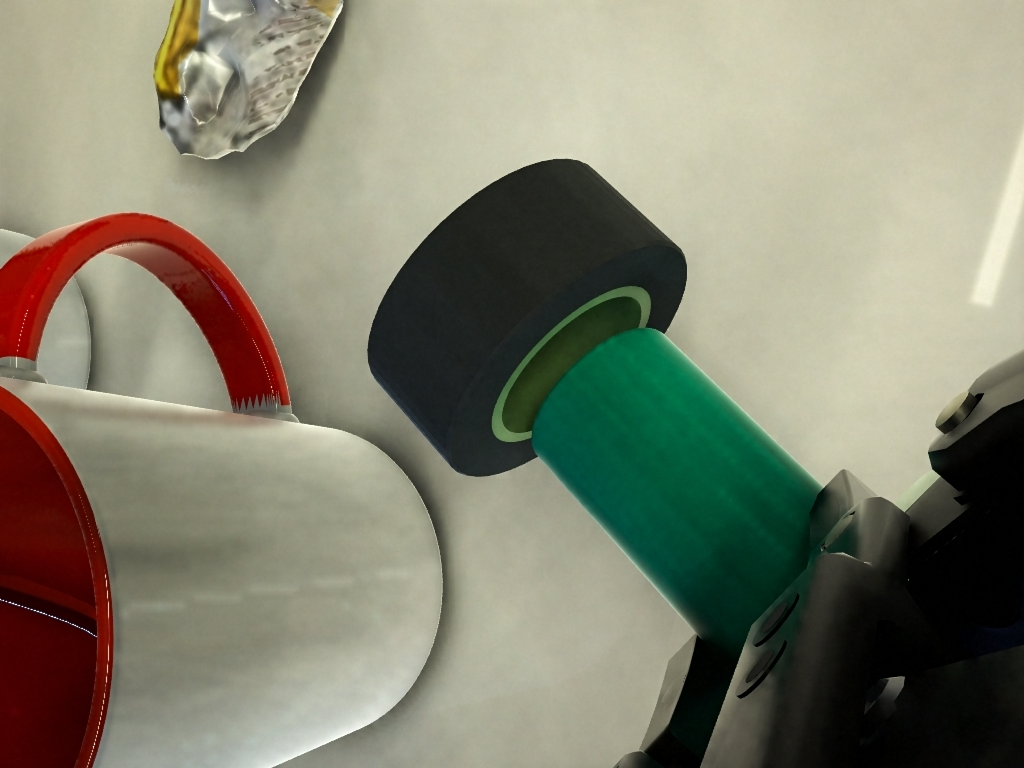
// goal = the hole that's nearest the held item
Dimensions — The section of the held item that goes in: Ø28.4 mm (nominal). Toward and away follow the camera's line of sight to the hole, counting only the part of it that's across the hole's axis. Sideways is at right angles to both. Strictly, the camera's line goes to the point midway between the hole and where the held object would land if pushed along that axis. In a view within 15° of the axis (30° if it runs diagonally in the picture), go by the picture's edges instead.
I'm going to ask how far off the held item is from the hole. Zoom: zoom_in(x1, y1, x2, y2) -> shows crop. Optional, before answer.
zoom_in(420, 100, 950, 630)
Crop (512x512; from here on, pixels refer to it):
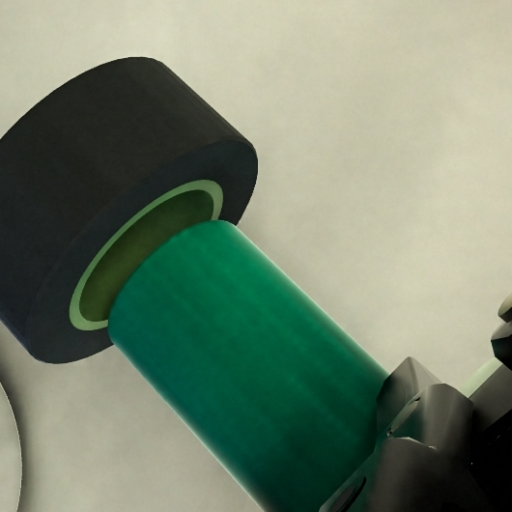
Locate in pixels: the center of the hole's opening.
[147, 257]
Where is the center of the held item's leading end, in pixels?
[172, 283]
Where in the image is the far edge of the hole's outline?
[169, 279]
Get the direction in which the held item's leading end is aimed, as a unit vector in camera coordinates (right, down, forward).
[-0.59, -0.65, 0.49]
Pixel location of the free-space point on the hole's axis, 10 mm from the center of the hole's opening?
[188, 298]
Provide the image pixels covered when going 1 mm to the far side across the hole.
2.2
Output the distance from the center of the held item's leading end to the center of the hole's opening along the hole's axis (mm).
4 mm
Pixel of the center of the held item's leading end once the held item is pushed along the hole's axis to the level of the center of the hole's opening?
[156, 267]
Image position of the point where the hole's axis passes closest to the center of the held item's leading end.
[163, 273]
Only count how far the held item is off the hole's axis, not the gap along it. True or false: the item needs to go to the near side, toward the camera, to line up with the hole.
True
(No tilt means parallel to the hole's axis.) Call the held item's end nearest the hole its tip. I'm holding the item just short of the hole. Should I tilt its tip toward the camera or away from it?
Toward the camera.
